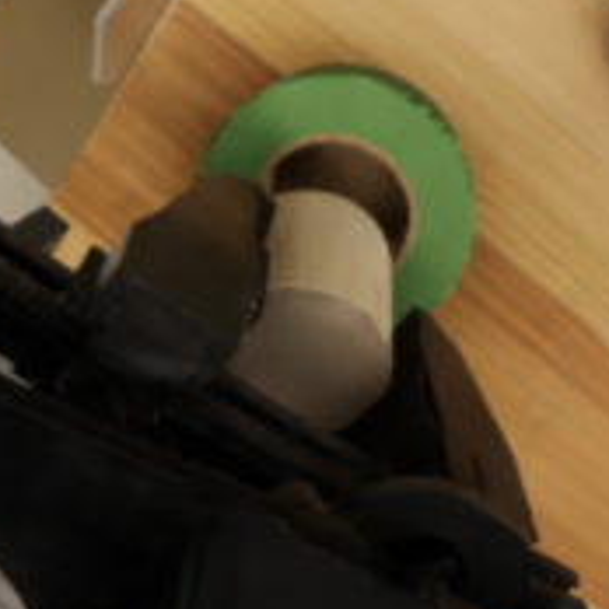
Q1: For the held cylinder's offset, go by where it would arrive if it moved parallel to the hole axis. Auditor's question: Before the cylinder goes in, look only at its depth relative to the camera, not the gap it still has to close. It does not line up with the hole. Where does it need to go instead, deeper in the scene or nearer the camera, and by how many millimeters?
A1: Nearer the camera, 4.0 mm
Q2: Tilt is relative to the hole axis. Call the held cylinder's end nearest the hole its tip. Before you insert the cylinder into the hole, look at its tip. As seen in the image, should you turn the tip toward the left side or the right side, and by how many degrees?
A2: The right side, 7 degrees
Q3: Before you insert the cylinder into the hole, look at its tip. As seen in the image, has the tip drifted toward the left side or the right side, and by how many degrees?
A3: The left side, 7 degrees
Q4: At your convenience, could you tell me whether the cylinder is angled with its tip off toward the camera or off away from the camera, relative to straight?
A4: Toward
